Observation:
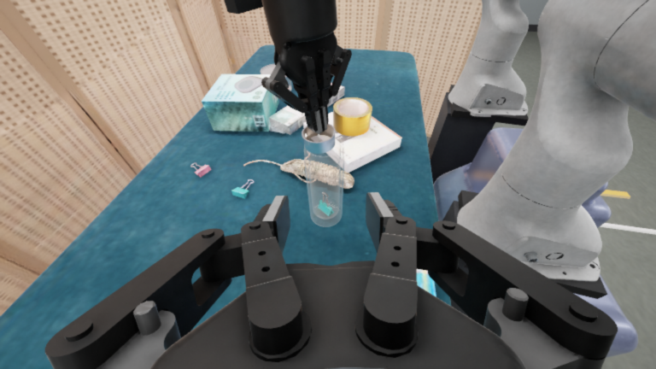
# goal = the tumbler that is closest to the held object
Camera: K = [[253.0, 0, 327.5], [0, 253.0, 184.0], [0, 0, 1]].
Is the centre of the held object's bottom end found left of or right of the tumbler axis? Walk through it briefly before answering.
Bottom at [319, 143], tumbler at [323, 144]
Gap along the axis ≈ 2.8 mm
Pushed straight in, it lands at [319, 145]
Its miss has a component of 3.8 px left
Scale that way ≈ 0.65 px/mm
Offset = 3.8 / 0.65 = 5.8 mm
=> left
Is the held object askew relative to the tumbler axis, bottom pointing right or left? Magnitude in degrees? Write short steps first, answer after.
Bottom at [319, 143]
10 mm back along its center line: [319, 138]
If it were straight, that would be at [319, 138]
The difference has a component of 0.4 px left
At about 0.66 px/mm, that's 0.4 / 0.66 = 0.6 mm
Its top leans asin(0.6 / 10) = 3° that way, so its bottom points right
=> right, 3 degrees
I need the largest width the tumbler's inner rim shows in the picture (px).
35 px
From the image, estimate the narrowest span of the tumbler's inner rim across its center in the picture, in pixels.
22 px
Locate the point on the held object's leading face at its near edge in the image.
[320, 153]
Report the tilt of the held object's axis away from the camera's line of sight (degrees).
52 degrees
